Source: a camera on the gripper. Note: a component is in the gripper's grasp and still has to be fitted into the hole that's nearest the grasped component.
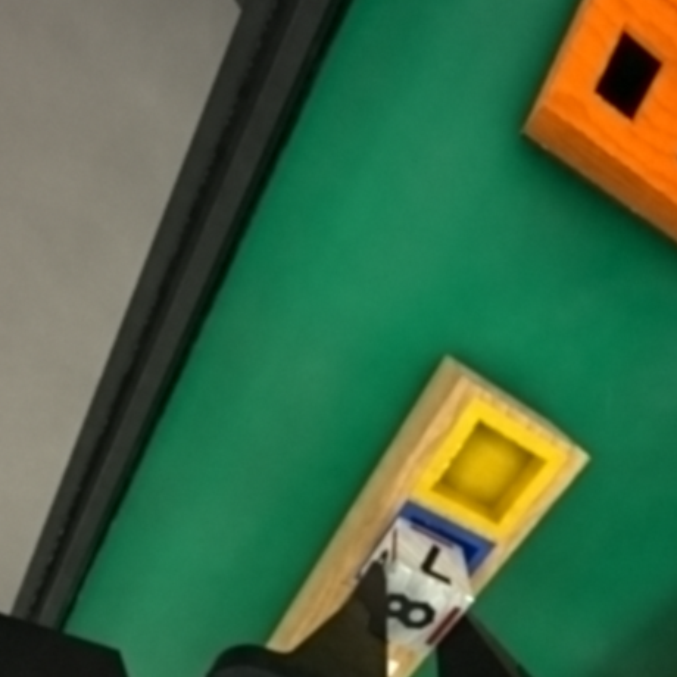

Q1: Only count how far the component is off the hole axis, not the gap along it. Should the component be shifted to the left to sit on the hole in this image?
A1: No

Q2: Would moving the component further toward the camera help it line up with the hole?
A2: No

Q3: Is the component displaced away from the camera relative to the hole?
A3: No
